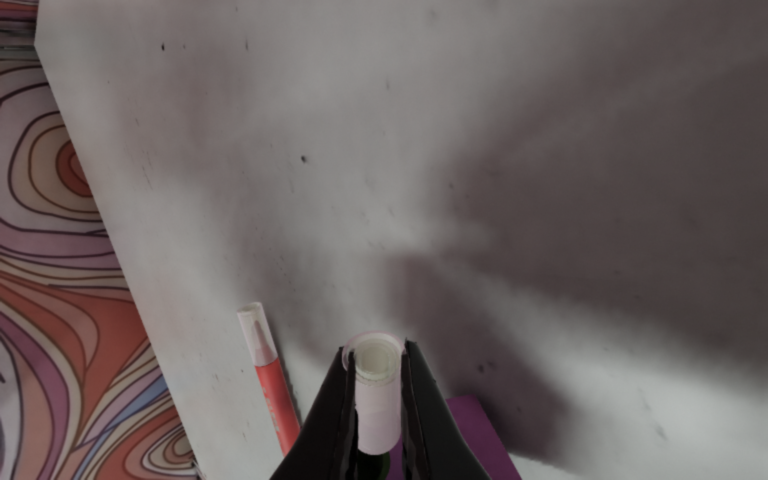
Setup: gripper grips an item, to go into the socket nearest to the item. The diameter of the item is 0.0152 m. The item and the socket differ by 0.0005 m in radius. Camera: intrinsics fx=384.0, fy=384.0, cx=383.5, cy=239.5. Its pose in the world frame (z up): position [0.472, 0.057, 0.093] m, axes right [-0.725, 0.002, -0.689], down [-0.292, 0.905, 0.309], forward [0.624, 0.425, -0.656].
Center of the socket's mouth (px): [355, 461]
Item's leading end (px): [375, 427]
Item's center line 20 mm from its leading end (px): [374, 392]
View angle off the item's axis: 24°
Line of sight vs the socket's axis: 35°
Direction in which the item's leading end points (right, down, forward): [-0.01, 0.77, 0.64]
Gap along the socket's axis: 8.2 mm
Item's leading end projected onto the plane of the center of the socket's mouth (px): [375, 446]
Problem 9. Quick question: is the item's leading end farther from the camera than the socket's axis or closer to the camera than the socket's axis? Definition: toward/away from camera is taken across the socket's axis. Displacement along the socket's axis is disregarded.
Farther
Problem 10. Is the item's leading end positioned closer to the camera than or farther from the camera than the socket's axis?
Farther
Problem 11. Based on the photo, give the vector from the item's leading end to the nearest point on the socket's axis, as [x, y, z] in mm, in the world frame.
[0.9, 0.0, 7.4]
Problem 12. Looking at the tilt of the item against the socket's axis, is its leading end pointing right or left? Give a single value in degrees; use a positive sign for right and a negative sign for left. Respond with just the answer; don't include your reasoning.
0
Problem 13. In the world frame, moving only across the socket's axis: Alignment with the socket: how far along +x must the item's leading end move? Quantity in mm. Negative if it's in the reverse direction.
0.9
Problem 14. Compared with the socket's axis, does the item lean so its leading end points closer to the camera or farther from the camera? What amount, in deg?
14° farther
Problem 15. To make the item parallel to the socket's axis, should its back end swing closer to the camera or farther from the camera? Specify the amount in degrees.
14° farther
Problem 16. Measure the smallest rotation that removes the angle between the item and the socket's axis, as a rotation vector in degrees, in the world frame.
[10, 0, 10]
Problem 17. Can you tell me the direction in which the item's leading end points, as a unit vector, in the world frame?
[0.18, 0.97, -0.17]
